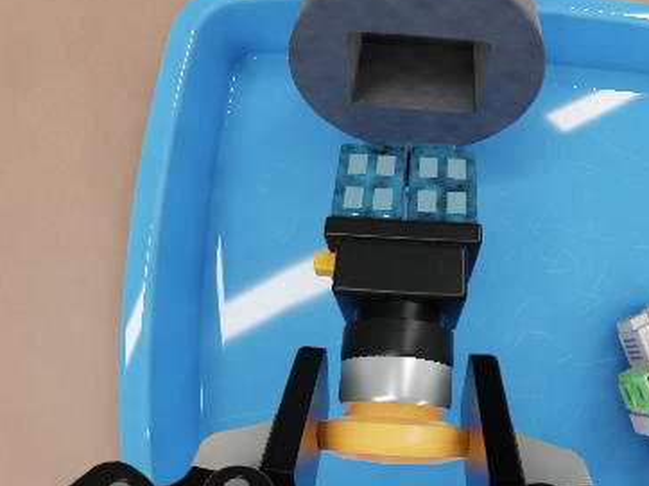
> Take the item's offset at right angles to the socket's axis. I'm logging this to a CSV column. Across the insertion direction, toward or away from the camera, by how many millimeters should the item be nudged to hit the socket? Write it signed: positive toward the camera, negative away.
10.4

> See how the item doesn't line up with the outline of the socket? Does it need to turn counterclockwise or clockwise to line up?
clockwise

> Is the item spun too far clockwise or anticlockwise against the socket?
anticlockwise

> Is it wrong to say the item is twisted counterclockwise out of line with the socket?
No

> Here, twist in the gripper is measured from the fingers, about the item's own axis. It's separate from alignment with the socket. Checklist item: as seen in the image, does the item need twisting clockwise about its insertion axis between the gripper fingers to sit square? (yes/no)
Yes

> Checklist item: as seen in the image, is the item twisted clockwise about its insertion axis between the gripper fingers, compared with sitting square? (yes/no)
No

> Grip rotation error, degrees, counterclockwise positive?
+2°
